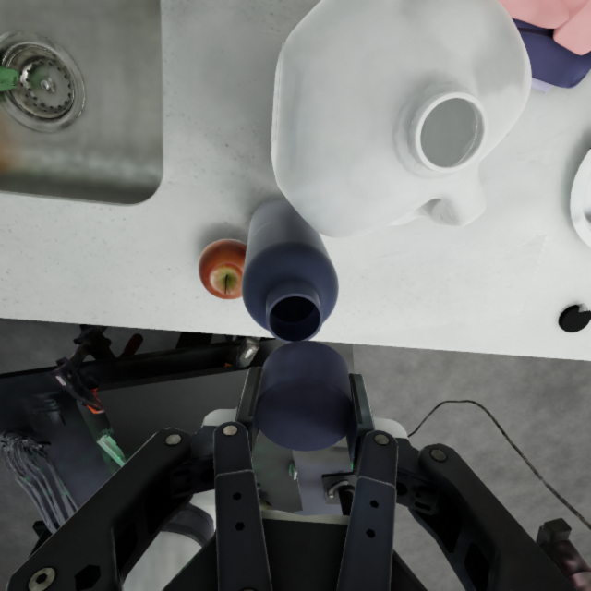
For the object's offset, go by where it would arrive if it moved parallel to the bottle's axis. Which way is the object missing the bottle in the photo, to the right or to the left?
It's missing it to the right.

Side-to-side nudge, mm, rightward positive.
-1.4 mm

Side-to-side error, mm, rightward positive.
1.4 mm

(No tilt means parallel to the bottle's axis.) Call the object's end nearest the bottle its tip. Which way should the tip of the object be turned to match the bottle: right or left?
Left

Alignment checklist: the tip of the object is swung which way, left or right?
right

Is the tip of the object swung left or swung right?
It's swung right.

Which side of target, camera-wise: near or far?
Near.

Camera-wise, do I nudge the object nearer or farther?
farther

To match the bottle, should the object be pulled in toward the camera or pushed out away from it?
Pushed out
